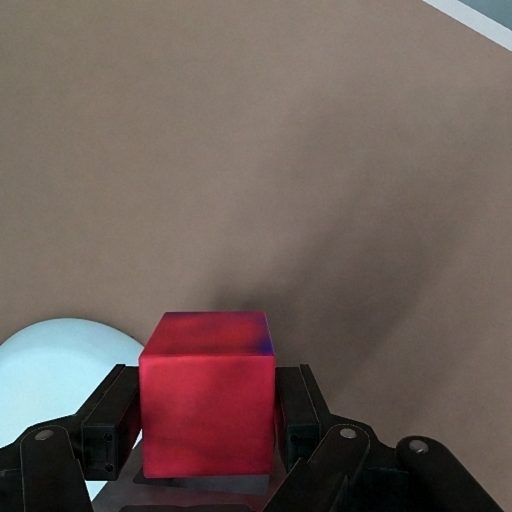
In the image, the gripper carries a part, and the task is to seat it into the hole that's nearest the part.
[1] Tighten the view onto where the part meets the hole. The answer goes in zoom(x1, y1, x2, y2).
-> zoom(70, 262, 320, 512)
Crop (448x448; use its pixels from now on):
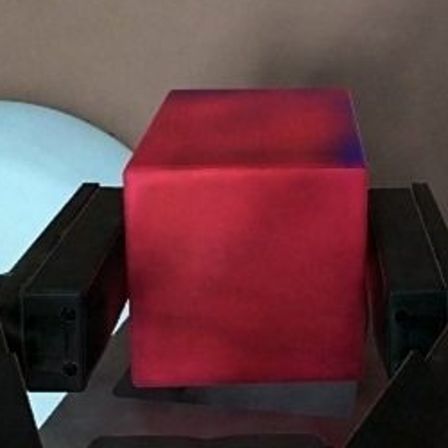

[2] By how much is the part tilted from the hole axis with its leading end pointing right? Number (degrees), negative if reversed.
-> -1

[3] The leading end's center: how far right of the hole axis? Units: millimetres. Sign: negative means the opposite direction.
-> -1.0

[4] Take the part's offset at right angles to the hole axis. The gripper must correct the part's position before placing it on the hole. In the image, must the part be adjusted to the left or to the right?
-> To the right

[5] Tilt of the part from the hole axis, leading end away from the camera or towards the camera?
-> Away

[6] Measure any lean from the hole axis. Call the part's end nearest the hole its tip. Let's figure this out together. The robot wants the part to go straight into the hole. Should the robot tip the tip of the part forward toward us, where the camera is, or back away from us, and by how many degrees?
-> Forward toward us, 4 degrees.

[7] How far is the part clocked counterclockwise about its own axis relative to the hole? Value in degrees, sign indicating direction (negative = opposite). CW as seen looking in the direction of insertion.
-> 12

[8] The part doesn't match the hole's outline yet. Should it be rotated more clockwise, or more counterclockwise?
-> It should be rotated more clockwise.
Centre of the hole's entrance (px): (260, 330)
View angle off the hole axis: 58°
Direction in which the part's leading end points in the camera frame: [-0.01, 0.98, 0.17]
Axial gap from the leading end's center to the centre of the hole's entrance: 4.9 mm
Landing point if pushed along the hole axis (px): (256, 330)
